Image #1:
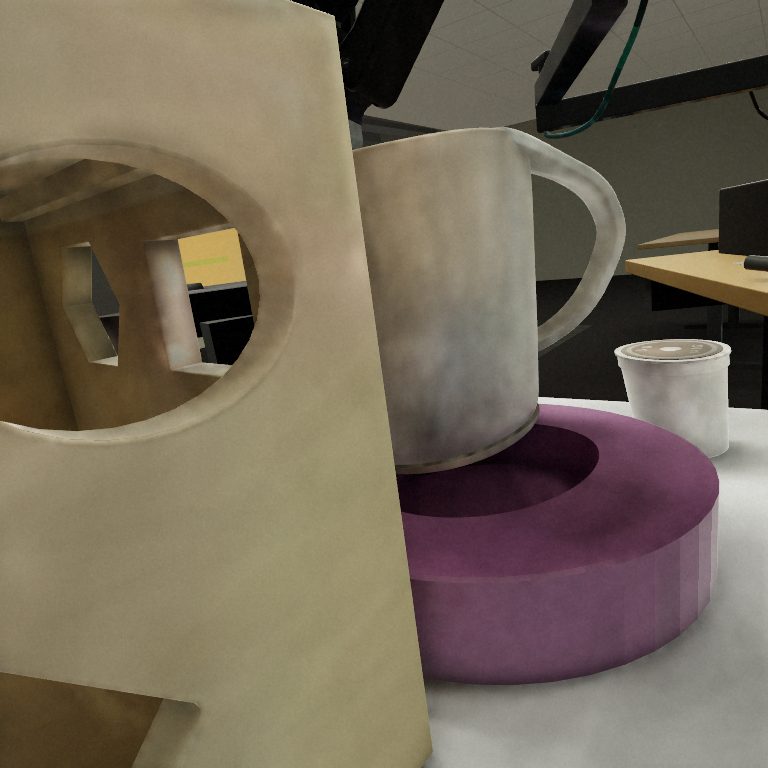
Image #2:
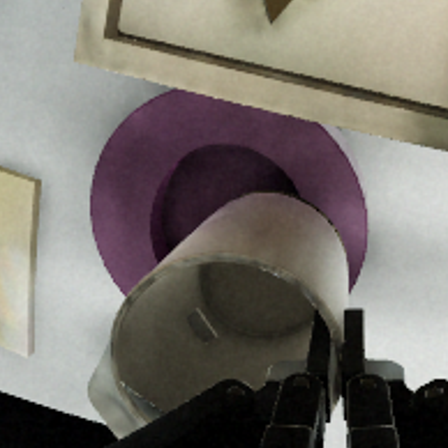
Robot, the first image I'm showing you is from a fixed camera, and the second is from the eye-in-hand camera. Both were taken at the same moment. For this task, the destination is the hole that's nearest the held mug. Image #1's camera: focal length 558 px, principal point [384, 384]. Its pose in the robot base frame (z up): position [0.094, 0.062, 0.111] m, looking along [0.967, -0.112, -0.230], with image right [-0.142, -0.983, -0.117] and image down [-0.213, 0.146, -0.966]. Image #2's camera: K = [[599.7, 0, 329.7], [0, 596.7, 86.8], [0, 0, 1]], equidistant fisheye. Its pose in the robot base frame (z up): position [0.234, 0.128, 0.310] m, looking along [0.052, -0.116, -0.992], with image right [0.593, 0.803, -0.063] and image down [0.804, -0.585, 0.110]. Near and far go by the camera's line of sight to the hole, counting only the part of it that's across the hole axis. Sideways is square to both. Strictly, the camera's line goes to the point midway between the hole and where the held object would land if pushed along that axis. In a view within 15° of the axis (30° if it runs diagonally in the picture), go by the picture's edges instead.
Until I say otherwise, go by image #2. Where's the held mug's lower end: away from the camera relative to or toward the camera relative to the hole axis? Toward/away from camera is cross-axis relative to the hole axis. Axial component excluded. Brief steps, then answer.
Image #2: leading end at [265, 270], hole at [221, 227]
Image #1: leading end at [441, 425], hole at [480, 461]
Let g be the gap along the axis, d the offset away from image #2's camera, and s the offset to the right in image #2
s ≈ 29.3 mm
In image #2 it looks 5.3 mm out along the axis: 0.41 g + 0.91 d - 0.11 s = 5.3
In image #1 it looks 15.1 mm out along the axis: 0.93 g + 0.25 d + 0.28 s = 15.1
Solving: g = 5.6 mm, d = 6.9 mm
Answer: Away
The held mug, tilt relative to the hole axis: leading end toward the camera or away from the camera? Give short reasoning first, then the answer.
Leading end at [265, 270]
50 mm back along its center line: [245, 307]
If it were straight, that would be at [246, 317]
The difference has a component of 8.9 px toward the camera
At about 2.04 px/mm, that's 8.9 / 2.04 = 4.4 mm
Its rear end leans asin(4.4 / 50) = 5° that way, so its leading end points away from the camera
Answer: Away
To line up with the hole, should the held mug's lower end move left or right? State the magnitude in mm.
29.3 mm left
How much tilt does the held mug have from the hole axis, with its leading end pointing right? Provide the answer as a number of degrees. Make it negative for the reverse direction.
3
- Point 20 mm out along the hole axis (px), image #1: [475, 406]
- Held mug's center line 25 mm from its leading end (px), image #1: [432, 366]
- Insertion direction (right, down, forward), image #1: [0.12, 0.97, 0.23]
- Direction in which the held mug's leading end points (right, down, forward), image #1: [0.16, 0.94, 0.31]
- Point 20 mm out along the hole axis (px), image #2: [211, 241]
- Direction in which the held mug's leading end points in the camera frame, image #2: [0.06, -0.01, 1.00]
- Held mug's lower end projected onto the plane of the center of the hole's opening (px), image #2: [267, 266]
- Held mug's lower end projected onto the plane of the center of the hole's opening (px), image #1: [442, 438]
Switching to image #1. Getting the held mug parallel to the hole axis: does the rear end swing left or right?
Right
